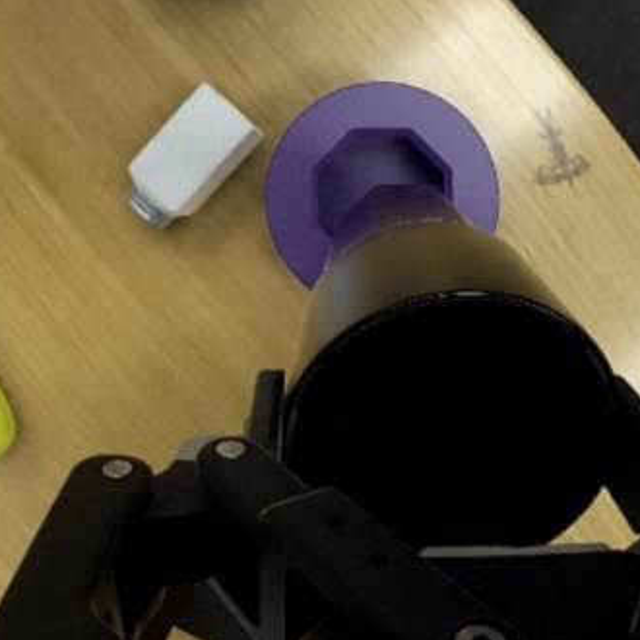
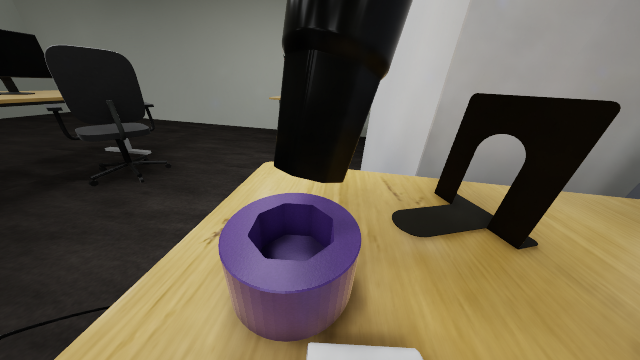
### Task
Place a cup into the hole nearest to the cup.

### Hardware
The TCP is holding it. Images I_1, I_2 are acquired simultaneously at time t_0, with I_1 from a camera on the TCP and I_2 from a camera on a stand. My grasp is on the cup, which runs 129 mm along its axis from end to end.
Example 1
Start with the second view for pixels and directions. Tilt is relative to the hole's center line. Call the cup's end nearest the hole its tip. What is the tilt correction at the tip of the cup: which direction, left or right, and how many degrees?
Right, 11°

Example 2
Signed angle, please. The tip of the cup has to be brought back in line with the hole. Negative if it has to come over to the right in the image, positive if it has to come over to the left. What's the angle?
-11°

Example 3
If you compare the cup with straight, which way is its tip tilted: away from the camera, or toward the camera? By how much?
Toward the camera, 13 degrees

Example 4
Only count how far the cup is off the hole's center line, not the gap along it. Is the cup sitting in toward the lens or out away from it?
out

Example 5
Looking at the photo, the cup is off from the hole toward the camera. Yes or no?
No

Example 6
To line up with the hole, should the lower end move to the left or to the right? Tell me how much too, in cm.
Left, 1.10 cm

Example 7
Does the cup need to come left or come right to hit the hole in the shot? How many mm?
Left, 11.0 mm
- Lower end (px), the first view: (402, 248)
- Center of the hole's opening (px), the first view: (382, 197)
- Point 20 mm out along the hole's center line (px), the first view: (383, 196)
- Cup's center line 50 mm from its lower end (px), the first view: (417, 303)
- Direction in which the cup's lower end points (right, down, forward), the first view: [0.02, -0.45, 0.89]
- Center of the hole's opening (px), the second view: (293, 226)
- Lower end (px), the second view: (309, 172)
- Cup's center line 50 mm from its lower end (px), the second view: (325, 103)
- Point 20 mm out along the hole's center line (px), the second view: (293, 204)
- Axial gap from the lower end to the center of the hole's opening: 3.68 cm
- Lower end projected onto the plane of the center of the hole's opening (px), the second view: (307, 212)
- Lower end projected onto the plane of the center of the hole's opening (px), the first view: (398, 244)
